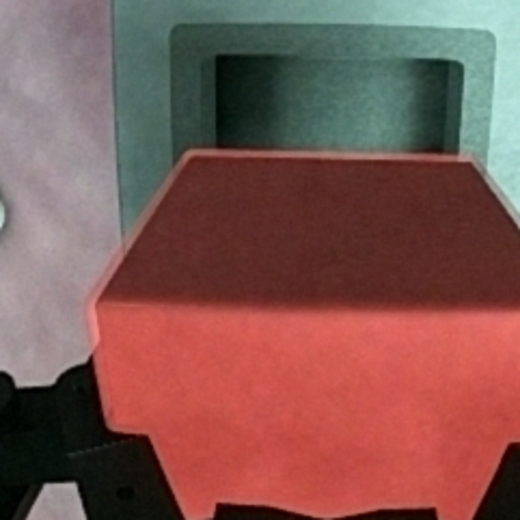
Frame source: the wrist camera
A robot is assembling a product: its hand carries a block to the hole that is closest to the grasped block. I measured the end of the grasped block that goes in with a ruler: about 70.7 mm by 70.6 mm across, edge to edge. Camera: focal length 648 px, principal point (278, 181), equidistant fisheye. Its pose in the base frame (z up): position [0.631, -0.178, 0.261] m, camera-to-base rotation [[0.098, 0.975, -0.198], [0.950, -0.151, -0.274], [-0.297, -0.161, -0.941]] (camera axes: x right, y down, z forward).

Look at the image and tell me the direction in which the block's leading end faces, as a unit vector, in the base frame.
[-0.50, -0.14, -0.85]
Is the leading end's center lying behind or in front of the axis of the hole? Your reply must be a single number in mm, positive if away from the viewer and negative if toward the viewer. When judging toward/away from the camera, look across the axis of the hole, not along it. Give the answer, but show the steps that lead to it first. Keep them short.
Leading end at (327, 283), hole at (329, 185)
Gap along the axis ≈ 25.7 mm
Pushed straight in, it lands at (328, 247)
Its miss has a component of 62.2 px away from the viewer
Scale that way ≈ 3.33 px/mm
Offset = 62.2 / 3.33 = 18.7 mm
Answer: 18.7
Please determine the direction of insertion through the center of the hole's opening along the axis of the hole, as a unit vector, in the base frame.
[-0.44, -0.15, -0.89]
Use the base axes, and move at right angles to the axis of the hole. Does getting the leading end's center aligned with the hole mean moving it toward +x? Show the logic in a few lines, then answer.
Move to the right ≈ 0.0 mm, along [0.13, 0.97, -0.22]
Move away from the viewer ≈ -18.7 mm, along [0.89, -0.21, -0.41]
x: 0.0 × 0.13 + -18.7 × 0.89 = -16.6 mm
Answer: no
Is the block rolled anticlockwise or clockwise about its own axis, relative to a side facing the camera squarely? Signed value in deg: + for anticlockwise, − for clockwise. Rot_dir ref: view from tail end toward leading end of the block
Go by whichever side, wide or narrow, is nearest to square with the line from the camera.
-1
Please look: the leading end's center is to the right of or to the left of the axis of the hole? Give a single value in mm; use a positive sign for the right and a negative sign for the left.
0.0
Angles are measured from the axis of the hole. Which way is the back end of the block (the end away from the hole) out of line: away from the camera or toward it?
Away from the camera
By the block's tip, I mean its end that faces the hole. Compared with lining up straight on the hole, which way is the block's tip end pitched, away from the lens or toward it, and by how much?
Toward the lens, 4°
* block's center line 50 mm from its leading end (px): (326, 410)
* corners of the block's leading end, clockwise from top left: (183, 147), (478, 153), (447, 393), (199, 387)
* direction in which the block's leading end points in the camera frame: [0.07, -0.33, 0.94]
